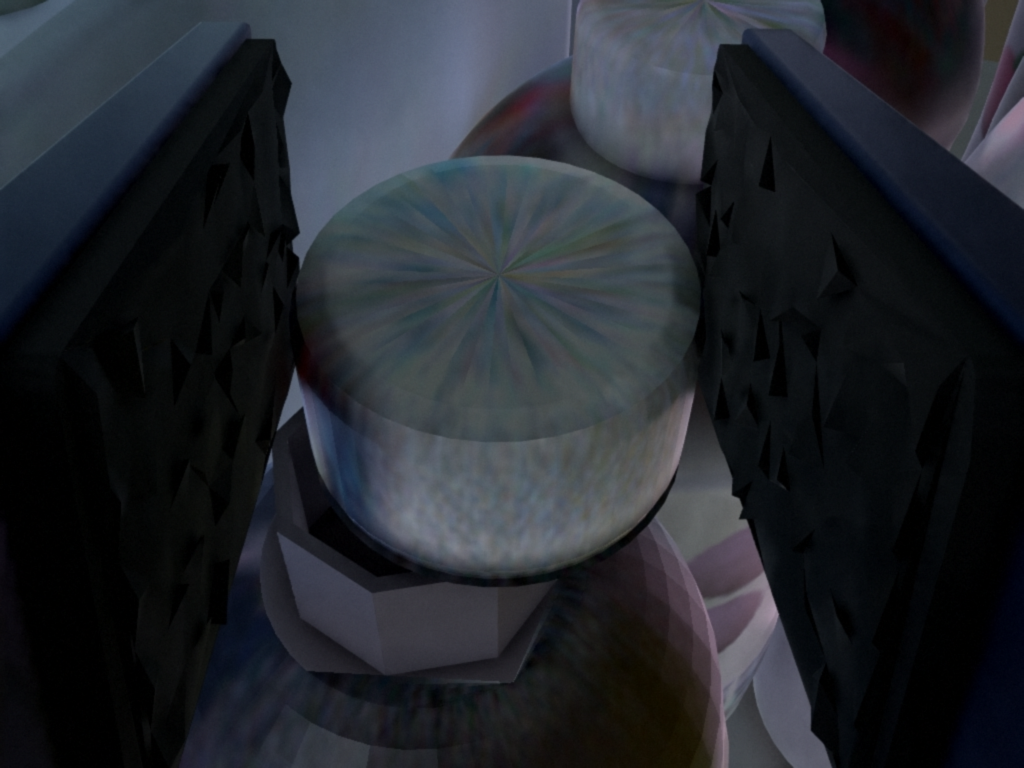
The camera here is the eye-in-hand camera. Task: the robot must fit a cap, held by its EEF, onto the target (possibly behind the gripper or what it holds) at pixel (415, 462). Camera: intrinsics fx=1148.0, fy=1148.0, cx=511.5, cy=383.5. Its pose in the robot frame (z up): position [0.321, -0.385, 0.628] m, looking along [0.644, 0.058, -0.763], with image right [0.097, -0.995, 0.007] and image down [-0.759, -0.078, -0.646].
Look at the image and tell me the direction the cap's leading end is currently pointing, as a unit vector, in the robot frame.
[0.00, 0.00, -1.00]
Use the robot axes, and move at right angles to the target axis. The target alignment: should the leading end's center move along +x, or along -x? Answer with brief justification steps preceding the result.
Move right ≈ -7.3 mm, along [0.17, -0.99, 0.00]
Move to the far side ≈ -1.3 mm, along [0.99, 0.17, 0.00]
x: -7.3 × 0.17 + -1.3 × 0.99 = -2.5 mm
Answer: -x
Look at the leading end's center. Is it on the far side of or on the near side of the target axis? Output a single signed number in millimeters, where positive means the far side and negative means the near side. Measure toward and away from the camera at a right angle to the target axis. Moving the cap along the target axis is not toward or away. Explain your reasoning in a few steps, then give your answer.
Leading end at [497, 426], target at [415, 462]
Gap along the axis ≈ 2.8 mm
Pushed straight on, it lands at [497, 446]
Its miss has a component of 11.5 px to the far side
Scale that way ≈ 9.06 px/mm
Offset = 11.5 / 9.06 = 1.3 mm
Answer: 1.3
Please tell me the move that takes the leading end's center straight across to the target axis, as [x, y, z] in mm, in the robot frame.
[-2.5, 7.0, 0.0]
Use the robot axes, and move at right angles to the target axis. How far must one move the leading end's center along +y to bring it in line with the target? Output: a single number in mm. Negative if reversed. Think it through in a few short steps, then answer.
Move right ≈ -7.3 mm, along [0.17, -0.99, 0.00]
Move to the far side ≈ -1.3 mm, along [0.99, 0.17, 0.00]
y: -7.3 × -0.99 + -1.3 × 0.17 = 7.0 mm
Answer: 7.0
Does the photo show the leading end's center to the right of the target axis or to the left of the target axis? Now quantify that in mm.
7.3 mm right
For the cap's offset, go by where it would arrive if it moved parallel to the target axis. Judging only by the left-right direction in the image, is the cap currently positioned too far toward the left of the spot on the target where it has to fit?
No
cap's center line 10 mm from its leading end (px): [496, 349]
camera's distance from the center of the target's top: 10.2 cm
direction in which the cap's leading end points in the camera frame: [0.00, 0.65, 0.76]
